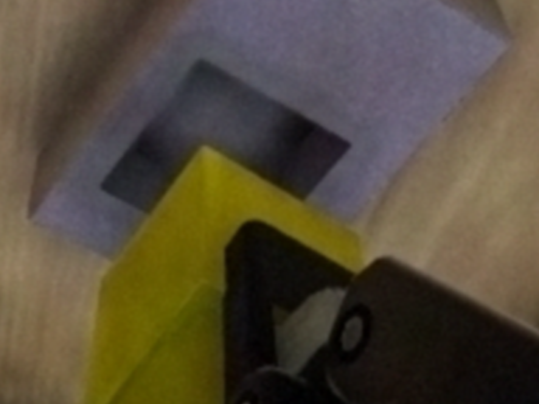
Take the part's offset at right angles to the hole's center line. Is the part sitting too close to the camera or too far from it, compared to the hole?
Too far
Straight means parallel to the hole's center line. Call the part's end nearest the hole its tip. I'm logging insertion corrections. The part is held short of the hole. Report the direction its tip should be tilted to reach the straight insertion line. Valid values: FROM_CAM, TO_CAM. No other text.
TO_CAM
